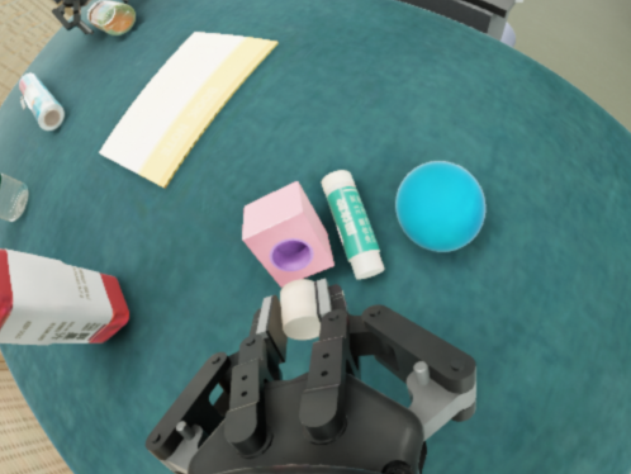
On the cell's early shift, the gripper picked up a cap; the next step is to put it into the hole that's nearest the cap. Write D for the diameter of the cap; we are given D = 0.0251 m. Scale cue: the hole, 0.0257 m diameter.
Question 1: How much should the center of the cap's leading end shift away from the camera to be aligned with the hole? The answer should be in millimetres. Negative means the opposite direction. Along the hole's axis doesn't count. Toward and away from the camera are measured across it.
-3.6
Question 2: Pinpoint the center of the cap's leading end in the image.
[300, 293]
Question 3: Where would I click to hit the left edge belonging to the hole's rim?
[272, 258]
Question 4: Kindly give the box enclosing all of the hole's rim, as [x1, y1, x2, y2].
[272, 240, 310, 269]
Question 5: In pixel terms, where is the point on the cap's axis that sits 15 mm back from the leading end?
[303, 313]
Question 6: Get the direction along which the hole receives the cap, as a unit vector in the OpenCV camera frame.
[-0.13, -0.76, 0.64]
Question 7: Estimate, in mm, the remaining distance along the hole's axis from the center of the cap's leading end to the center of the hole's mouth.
30.4 mm
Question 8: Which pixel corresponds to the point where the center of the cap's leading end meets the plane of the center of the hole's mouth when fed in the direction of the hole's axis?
[296, 259]
